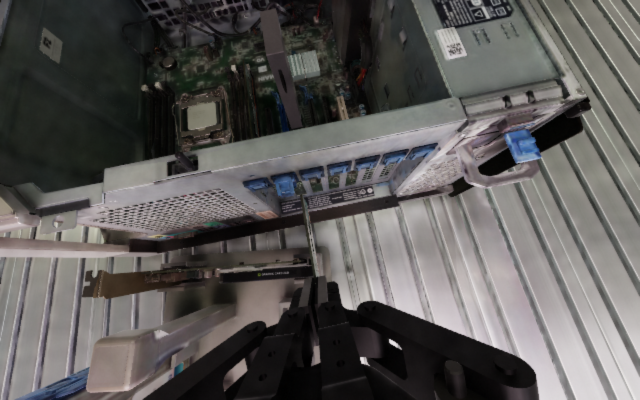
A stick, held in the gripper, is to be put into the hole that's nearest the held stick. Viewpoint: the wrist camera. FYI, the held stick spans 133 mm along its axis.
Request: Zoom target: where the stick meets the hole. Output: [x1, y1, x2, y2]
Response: [50, 0, 440, 390]
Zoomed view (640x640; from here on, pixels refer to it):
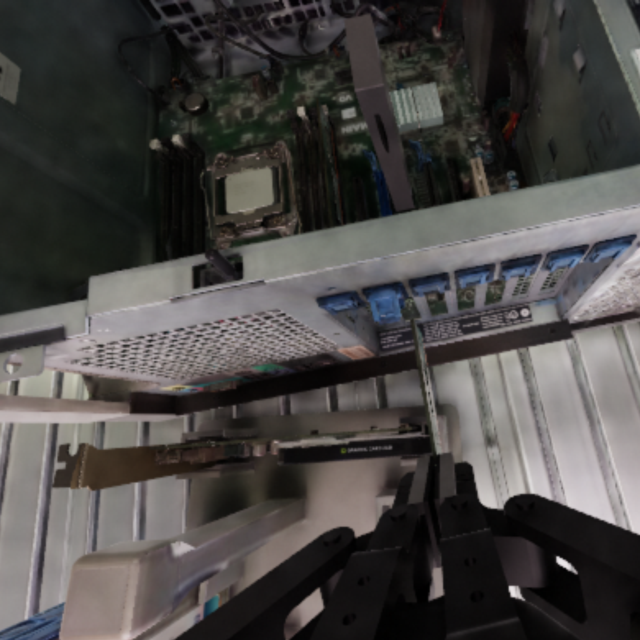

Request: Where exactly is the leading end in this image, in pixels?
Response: [416, 327]

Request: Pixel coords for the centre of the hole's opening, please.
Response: [383, 134]

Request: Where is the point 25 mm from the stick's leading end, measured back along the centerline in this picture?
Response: [425, 379]

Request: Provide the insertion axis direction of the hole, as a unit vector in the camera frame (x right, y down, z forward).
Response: [-0.18, -0.95, 0.26]

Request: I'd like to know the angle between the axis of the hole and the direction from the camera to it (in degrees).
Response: 45

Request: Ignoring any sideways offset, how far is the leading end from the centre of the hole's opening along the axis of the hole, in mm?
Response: 133.6 mm

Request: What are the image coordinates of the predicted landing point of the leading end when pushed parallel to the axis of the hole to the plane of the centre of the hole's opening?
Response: [379, 108]

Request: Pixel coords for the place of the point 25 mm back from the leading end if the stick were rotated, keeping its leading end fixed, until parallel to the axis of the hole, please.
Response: [425, 379]

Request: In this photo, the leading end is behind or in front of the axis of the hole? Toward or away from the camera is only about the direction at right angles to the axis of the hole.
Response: in front

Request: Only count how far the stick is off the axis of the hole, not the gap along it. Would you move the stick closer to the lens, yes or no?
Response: No

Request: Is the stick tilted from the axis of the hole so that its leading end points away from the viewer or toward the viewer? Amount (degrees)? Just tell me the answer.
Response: 1° toward
